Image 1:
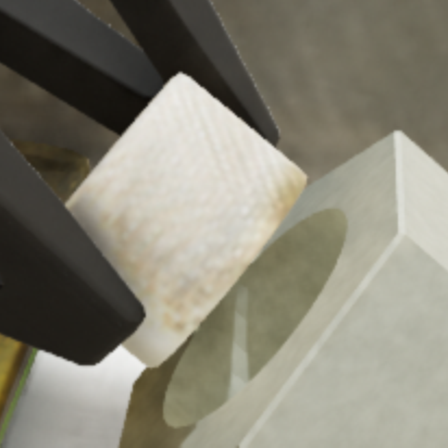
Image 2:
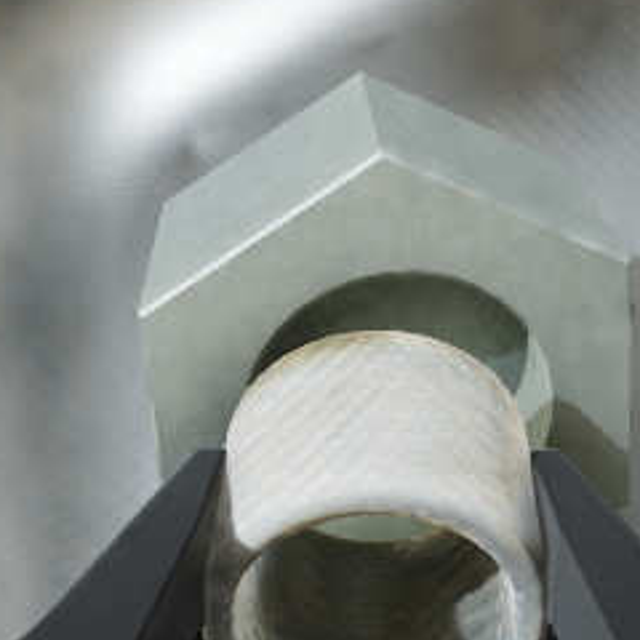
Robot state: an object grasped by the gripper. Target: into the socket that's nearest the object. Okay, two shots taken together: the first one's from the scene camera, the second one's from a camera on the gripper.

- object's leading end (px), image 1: (231, 272)
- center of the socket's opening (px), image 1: (254, 314)
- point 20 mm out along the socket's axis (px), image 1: (128, 208)
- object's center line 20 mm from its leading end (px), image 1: (102, 166)
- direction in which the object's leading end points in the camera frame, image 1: [0.77, 0.64, 0.03]
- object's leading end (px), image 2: (377, 449)
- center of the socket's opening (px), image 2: (399, 415)
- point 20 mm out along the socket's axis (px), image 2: (423, 544)
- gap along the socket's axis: 5.0 mm
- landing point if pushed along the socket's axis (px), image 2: (373, 420)
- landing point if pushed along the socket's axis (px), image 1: (261, 298)
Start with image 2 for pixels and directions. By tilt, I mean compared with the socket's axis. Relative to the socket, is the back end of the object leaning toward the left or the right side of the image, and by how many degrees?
Toward the left side, 7 degrees
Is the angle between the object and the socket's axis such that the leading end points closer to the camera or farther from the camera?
closer
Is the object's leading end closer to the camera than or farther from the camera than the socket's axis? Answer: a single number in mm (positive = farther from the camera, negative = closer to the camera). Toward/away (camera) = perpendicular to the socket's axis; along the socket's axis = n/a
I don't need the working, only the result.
0.0
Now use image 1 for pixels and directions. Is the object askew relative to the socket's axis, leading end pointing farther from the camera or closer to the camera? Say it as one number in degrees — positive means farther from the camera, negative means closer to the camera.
-11
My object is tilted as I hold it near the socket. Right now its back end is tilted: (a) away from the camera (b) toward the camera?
a
